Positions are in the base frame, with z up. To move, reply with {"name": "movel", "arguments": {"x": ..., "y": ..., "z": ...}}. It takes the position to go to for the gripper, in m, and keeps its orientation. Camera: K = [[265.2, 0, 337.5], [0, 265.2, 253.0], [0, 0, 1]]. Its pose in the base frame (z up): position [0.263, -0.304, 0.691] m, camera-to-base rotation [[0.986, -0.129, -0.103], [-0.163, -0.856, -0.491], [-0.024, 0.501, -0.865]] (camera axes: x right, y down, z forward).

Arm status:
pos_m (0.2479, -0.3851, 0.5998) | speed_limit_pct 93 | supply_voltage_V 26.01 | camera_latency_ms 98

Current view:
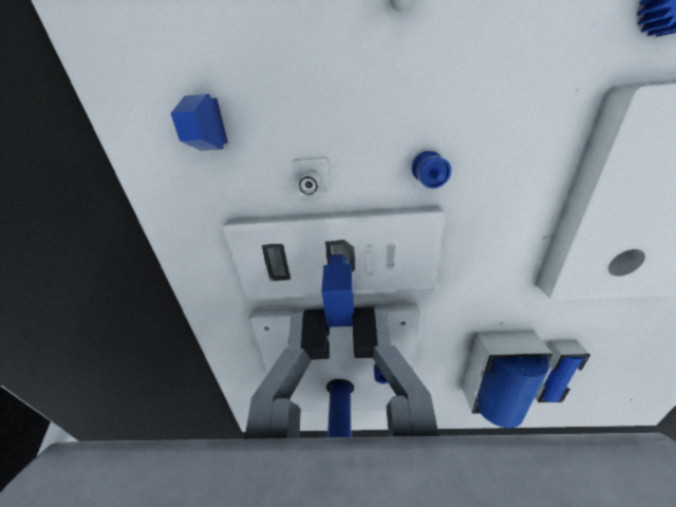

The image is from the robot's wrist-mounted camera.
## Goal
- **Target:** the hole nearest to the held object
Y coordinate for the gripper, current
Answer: -0.3851
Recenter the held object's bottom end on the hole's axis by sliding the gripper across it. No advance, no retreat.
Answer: {"name": "movel", "arguments": {"x": 0.2473, "y": -0.3912, "z": 0.5998}}
